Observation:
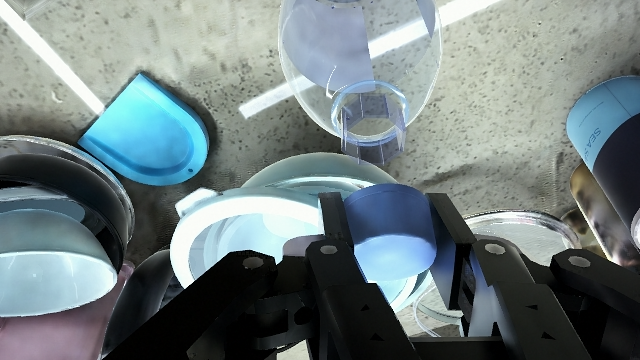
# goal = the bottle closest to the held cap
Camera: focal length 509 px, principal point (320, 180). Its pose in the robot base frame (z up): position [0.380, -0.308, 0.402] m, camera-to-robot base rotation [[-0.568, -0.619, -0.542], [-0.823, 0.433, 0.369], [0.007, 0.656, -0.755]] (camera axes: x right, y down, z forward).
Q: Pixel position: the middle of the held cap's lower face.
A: (383, 211)

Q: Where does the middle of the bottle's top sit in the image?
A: (373, 141)

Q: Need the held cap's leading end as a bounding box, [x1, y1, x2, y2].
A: [338, 182, 429, 236]

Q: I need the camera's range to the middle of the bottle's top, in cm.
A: 18.9 cm

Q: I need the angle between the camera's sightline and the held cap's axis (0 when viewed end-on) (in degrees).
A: 55°

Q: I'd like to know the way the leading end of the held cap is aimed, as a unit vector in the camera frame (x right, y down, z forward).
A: [-0.02, -0.77, 0.63]

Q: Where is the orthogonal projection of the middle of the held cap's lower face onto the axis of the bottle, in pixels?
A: (381, 196)

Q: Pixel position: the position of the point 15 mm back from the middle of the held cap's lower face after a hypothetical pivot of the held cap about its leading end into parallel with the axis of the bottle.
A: (388, 245)

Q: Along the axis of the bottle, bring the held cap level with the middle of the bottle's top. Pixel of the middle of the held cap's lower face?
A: (375, 155)

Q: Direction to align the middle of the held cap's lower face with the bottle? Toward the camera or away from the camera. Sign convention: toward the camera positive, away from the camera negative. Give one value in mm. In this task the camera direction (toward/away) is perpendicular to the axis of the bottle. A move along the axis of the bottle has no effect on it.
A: +6.7

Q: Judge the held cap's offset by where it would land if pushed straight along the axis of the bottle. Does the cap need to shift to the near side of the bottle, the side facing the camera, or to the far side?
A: near

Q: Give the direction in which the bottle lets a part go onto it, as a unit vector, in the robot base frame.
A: [0.00, 0.00, -1.00]

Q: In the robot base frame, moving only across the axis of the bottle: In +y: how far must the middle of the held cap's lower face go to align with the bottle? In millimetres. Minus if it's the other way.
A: -2.8

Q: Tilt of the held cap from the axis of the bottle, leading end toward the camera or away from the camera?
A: toward

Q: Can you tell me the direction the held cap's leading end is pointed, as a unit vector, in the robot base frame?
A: [0.15, -0.08, -0.99]

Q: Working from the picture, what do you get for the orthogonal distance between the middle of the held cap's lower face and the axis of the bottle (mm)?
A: 6.7 mm
